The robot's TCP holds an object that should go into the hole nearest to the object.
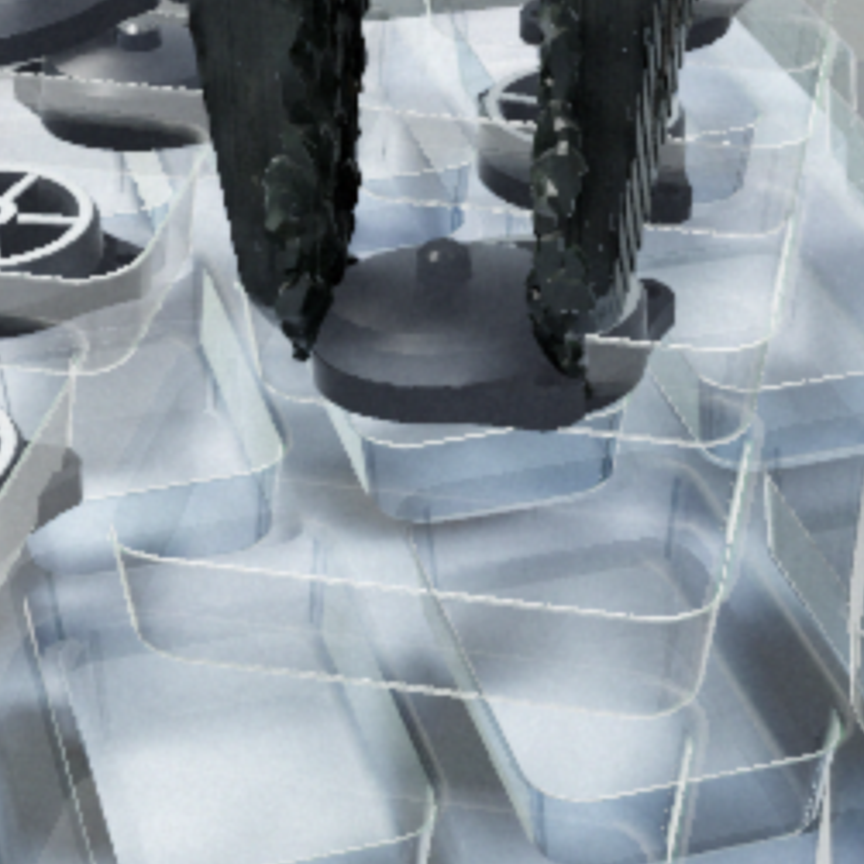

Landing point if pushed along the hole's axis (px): (449, 434)
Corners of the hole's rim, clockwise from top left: (196, 337), (761, 399), (719, 621), (85, 545)
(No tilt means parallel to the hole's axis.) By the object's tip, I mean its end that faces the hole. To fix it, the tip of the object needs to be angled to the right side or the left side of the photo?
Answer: It needs to be angled to the left side.
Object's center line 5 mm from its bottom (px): (445, 298)
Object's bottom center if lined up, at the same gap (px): (438, 400)
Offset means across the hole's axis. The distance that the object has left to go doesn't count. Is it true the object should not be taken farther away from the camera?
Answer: Yes
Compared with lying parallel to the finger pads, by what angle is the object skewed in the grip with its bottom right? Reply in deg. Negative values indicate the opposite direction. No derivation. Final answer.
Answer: +1
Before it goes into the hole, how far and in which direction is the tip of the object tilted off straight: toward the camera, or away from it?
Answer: 8° toward the camera
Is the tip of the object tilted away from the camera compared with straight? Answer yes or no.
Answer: no
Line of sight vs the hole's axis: 55°
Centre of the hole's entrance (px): (438, 469)
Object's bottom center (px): (449, 365)
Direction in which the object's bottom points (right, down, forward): [0.05, 0.91, 0.42]
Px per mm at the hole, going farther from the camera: 8.2
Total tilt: 9°
